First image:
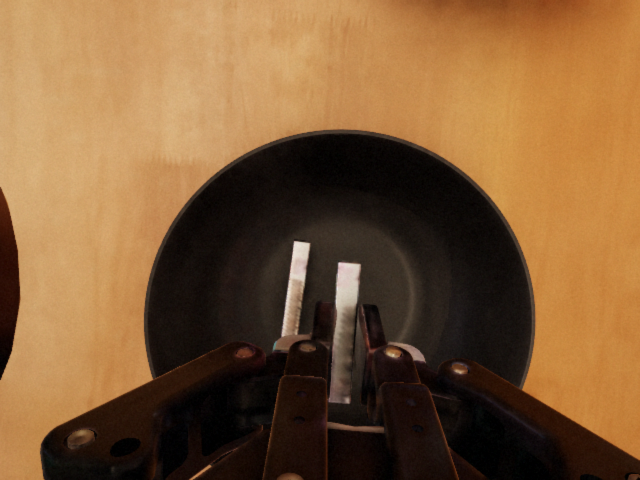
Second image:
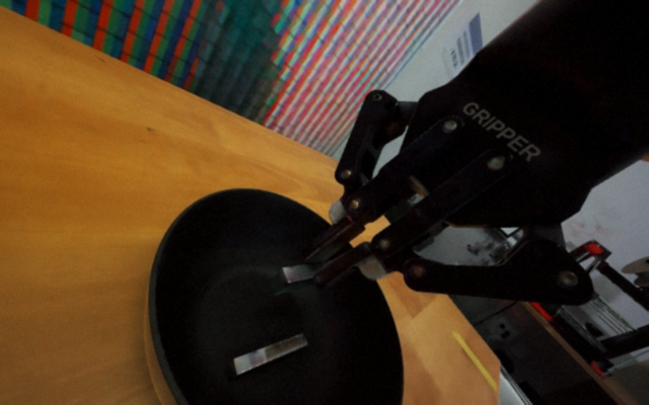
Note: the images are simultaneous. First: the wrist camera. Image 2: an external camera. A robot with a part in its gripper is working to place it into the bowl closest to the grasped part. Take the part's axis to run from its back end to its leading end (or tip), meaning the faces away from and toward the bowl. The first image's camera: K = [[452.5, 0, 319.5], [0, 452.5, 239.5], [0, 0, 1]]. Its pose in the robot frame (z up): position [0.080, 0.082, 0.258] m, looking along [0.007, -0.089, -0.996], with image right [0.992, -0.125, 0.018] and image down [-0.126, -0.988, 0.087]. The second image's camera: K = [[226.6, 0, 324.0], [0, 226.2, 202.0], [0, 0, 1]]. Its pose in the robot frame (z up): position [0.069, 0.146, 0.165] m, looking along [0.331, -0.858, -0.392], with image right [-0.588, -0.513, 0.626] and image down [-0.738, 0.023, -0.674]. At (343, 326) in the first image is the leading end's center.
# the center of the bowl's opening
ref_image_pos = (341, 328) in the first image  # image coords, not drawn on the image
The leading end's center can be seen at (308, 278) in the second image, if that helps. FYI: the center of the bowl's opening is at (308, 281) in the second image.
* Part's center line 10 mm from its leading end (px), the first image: (344, 331)
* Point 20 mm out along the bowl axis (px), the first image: (344, 342)
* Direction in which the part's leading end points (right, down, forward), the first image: [0.01, -0.02, 1.00]
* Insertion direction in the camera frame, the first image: [-0.02, -0.09, 1.00]
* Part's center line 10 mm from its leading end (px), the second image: (317, 270)
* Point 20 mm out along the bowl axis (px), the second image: (327, 263)
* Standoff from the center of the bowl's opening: 0.3 cm
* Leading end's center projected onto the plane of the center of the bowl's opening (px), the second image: (306, 280)
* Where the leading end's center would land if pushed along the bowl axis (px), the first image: (342, 325)

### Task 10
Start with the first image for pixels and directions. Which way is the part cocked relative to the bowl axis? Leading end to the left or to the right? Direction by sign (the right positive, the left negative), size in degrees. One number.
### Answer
1

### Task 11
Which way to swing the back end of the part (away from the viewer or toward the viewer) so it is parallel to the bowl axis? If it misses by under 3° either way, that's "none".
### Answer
Away

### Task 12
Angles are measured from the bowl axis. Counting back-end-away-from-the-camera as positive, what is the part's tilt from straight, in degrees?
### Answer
-4 degrees

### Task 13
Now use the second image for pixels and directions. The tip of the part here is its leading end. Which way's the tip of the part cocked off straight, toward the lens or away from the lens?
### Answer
Away

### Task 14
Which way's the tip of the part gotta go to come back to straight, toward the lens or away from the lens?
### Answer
Toward
